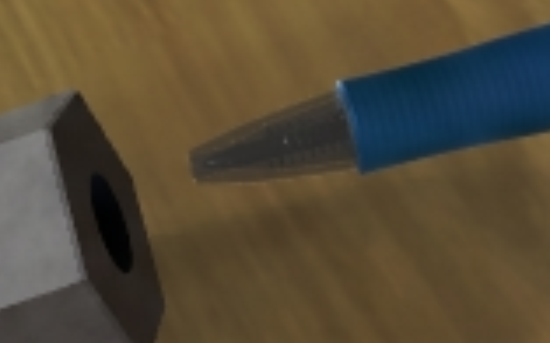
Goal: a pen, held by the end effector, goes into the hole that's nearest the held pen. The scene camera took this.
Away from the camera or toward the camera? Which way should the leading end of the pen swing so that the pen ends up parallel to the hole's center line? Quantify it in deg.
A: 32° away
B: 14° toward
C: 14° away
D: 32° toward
C
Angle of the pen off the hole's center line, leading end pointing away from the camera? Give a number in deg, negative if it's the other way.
-14
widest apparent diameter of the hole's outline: 106 px
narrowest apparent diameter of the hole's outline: 28 px
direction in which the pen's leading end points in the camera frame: [-0.96, 0.22, -0.19]
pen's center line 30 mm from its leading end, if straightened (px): (464, 71)
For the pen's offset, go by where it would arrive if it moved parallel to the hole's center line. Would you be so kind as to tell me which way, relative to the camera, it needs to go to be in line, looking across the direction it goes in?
Away from the camera
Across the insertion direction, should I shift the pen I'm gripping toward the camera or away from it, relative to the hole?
I should shift it away from the camera.
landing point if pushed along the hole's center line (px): (93, 202)
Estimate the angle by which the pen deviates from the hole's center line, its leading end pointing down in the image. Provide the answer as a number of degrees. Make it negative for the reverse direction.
-6
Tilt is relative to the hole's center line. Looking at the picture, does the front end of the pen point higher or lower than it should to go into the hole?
higher
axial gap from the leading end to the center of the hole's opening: 10.8 mm
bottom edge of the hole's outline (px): (128, 273)
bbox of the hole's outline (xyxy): [90, 172, 132, 273]
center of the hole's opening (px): (111, 222)
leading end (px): (190, 167)
